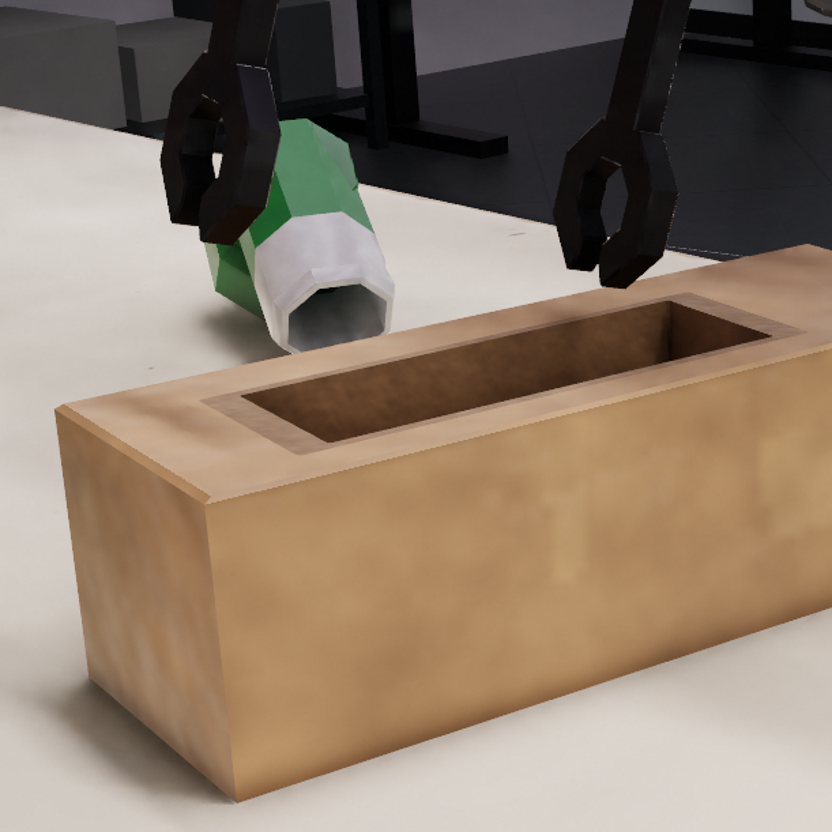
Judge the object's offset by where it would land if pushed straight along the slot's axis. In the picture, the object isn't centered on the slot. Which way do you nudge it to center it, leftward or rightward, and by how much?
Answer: Rightward, 12.0 mm

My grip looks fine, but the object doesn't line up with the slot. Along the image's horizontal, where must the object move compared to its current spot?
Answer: To the right of it.

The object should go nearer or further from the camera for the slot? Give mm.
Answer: Nearer, 2.5 mm.

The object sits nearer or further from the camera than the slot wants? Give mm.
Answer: Further, 2.5 mm.

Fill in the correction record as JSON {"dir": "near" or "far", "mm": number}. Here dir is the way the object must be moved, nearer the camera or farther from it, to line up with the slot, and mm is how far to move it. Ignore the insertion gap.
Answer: {"dir": "near", "mm": 2.5}

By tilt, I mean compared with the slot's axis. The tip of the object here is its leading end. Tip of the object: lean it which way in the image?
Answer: Right

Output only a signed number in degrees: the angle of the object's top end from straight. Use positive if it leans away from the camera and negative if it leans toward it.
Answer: 4

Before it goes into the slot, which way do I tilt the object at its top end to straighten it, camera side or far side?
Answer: Camera side
